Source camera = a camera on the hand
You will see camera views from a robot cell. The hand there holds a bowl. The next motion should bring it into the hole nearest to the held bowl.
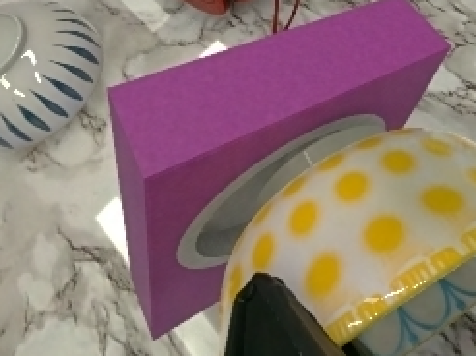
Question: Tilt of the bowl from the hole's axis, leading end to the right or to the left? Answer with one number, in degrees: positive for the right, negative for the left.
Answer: 4
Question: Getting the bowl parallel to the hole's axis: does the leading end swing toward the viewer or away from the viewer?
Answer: toward
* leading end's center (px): (324, 172)
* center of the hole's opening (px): (290, 193)
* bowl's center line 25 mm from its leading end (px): (361, 237)
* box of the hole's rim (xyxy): [196, 126, 371, 256]
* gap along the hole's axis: 5.3 mm
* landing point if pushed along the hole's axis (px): (316, 160)
